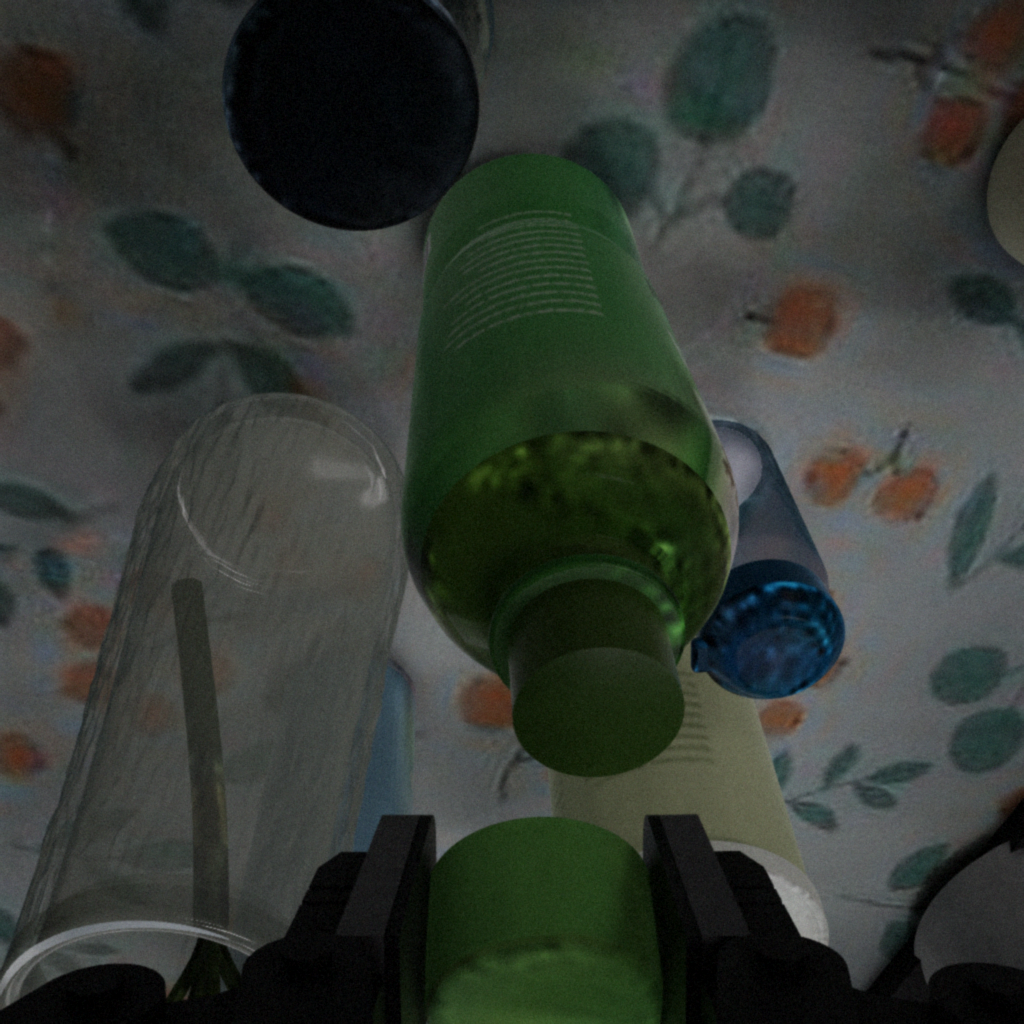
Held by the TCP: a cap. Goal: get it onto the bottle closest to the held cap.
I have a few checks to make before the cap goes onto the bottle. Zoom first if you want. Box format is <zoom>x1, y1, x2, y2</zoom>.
<zoom>290, 474, 840, 1024</zoom>
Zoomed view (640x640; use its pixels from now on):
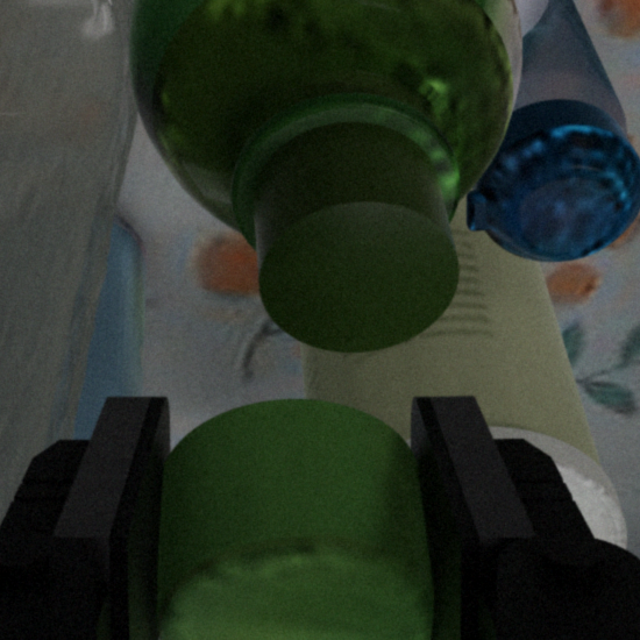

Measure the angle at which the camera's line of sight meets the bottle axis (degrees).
43 deg

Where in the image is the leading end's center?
(289, 485)

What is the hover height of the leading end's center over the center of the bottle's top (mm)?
29.0 mm

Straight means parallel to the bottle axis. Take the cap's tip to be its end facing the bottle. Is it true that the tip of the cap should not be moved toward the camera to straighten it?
Yes

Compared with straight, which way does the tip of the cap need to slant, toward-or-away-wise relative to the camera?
Away from the camera

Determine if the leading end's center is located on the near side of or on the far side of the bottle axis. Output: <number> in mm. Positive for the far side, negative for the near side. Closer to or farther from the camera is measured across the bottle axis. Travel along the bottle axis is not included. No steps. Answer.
2.7

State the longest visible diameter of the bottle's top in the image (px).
201 px

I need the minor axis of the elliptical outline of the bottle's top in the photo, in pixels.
149 px

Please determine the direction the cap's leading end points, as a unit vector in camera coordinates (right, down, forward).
[-0.03, -0.56, 0.83]

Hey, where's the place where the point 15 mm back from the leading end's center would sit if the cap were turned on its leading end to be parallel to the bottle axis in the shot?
(297, 603)

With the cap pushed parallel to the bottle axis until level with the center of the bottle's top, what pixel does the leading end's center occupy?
(276, 304)

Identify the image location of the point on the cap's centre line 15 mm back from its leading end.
(296, 606)

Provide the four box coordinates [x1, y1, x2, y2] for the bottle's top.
[258, 202, 458, 352]

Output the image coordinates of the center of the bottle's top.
(358, 280)

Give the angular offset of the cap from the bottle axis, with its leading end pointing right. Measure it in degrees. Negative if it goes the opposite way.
1
